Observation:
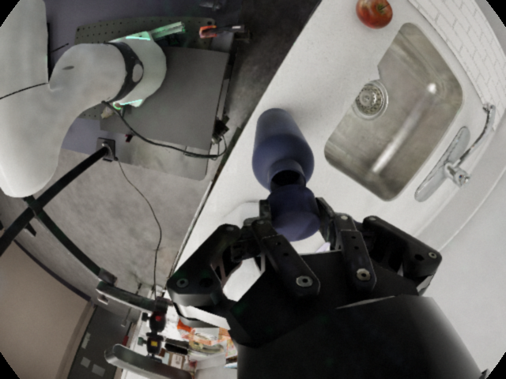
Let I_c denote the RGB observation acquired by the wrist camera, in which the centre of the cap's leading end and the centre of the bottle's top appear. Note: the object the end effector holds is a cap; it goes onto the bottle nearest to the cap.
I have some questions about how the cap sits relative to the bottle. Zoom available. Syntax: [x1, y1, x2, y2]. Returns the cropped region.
[230, 150, 340, 260]
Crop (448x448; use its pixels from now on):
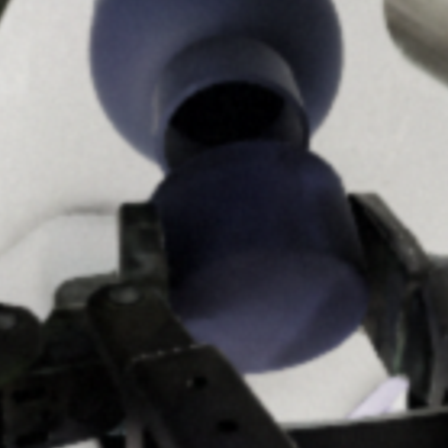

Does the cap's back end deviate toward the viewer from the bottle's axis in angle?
No

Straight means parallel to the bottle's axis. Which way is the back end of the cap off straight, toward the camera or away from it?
Away from the camera, by 13°.

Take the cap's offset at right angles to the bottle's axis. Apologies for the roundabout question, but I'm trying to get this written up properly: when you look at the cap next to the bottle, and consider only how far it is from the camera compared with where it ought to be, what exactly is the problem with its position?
It's too far from the camera

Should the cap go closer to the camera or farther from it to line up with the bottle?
Closer

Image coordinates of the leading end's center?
(245, 211)

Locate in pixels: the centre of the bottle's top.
(233, 143)

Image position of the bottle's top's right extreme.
(310, 129)

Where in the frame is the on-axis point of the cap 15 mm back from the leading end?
(255, 268)

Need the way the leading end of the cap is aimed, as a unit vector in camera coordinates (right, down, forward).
[-0.02, -0.71, 0.71]

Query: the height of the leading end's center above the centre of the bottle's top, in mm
24.9

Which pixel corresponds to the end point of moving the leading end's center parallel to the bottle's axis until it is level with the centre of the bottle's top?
(234, 149)

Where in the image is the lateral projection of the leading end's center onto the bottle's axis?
(243, 205)
